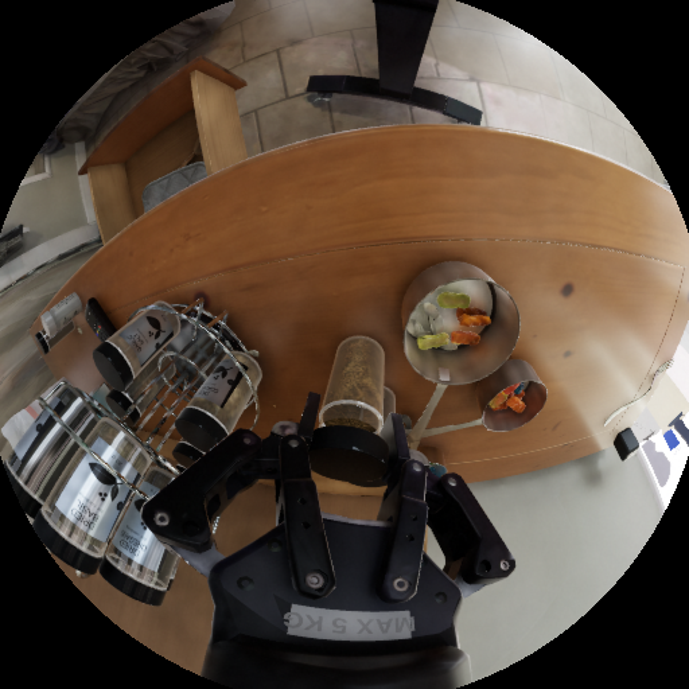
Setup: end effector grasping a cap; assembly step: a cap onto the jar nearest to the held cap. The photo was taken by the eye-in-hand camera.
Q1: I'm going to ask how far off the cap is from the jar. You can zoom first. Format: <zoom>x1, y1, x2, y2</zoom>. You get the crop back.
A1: <zoom>260, 330, 420, 490</zoom>
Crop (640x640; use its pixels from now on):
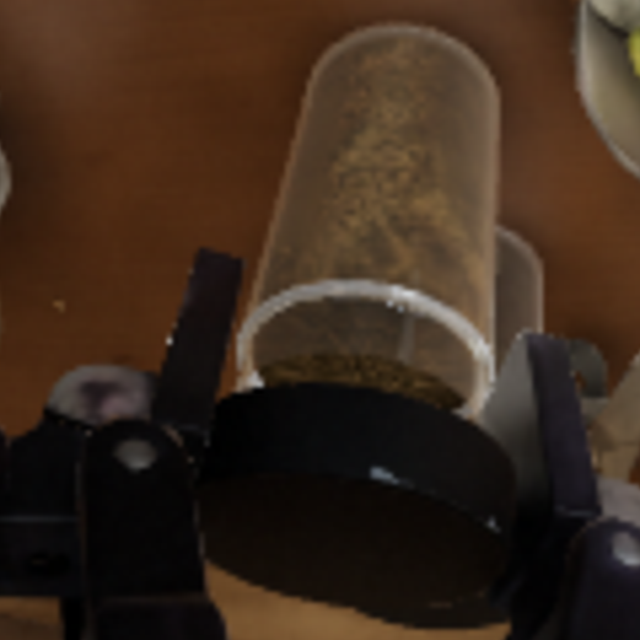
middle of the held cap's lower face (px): [351, 470]
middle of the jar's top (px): [362, 377]
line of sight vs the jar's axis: 53.1°
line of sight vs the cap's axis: 62.3°
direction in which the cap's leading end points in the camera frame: [0.15, -0.61, 0.77]
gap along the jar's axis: 28.1 mm
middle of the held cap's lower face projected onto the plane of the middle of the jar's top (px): [374, 317]

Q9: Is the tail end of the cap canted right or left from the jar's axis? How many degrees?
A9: left, 0.7°

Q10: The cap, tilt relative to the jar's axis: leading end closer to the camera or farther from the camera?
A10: closer

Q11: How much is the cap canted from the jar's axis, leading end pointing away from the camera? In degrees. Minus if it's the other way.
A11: -3.9

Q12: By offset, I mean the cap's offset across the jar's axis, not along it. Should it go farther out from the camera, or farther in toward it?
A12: Farther out from the camera, 15.9 mm.
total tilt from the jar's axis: 4.0°
